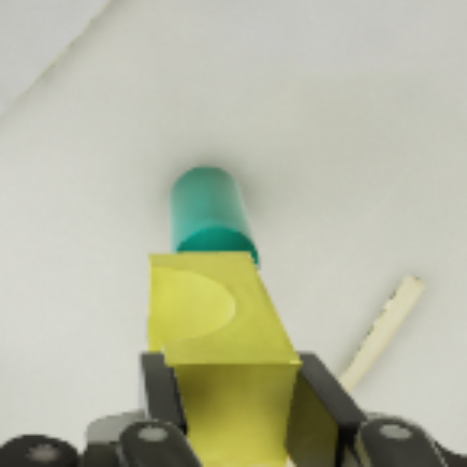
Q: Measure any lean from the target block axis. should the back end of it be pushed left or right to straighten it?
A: left

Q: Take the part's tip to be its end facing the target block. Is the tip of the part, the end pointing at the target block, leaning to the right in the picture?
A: No

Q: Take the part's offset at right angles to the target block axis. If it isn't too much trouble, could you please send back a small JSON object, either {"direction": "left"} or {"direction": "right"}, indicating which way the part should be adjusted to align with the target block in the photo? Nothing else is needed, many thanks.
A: {"direction": "right"}
